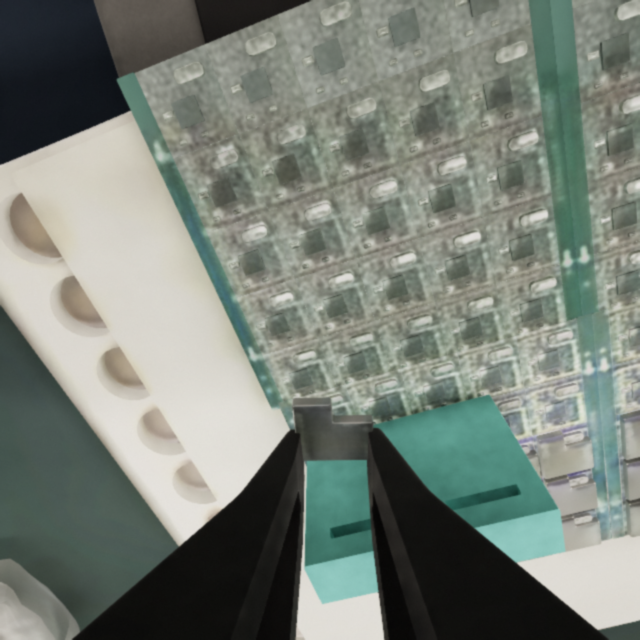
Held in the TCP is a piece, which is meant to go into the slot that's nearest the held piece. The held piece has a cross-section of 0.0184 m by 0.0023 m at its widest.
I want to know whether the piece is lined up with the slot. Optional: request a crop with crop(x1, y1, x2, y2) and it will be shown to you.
crop(260, 340, 510, 590)
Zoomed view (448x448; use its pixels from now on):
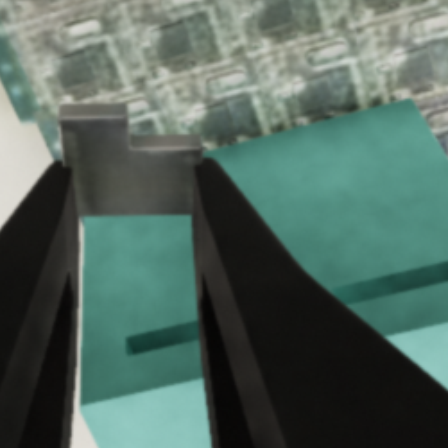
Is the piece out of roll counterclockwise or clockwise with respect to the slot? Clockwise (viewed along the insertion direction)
clockwise
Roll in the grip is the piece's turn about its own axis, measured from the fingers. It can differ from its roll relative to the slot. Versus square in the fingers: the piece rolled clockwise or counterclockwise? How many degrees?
0°
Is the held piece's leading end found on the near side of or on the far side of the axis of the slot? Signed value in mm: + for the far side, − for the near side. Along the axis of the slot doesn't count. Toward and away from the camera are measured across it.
-1.7
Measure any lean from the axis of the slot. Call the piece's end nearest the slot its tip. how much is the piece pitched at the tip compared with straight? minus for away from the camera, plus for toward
-14°
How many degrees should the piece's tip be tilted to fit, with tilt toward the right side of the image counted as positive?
12°
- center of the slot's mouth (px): (186, 332)
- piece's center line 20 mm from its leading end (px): (130, 110)
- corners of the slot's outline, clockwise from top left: (125, 337), (245, 308), (249, 327), (126, 356)
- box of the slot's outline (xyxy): [125, 308, 249, 356]
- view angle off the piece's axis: 37°
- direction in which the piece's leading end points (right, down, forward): [0.05, 0.80, 0.59]
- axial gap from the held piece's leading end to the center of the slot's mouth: 27.6 mm
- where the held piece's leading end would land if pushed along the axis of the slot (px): (187, 341)
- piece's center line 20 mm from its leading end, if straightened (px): (90, 96)
